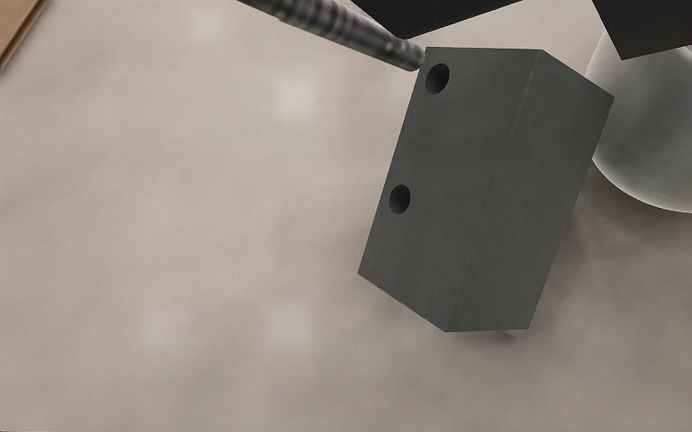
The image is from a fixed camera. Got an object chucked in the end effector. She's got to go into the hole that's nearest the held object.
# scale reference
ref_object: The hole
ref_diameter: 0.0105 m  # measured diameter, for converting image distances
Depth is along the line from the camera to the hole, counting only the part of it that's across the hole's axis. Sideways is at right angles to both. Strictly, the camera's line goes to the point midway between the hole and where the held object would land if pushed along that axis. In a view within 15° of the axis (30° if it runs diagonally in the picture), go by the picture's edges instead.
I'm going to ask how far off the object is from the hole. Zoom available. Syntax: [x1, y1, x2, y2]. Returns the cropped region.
[330, 0, 500, 170]
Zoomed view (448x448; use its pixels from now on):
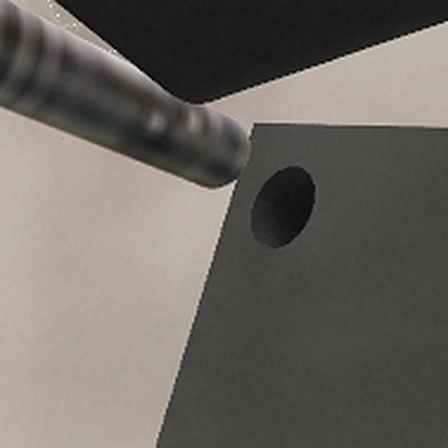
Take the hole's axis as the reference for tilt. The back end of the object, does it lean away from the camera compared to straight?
Yes
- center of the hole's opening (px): [282, 207]
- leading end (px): [230, 158]
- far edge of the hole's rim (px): [256, 195]
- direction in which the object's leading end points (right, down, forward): [0.80, 0.13, 0.58]
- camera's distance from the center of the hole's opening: 16.8 cm
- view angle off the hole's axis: 47 degrees
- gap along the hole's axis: 0.0114 m
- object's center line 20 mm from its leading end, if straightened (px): [107, 99]
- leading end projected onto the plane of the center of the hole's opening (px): [291, 187]
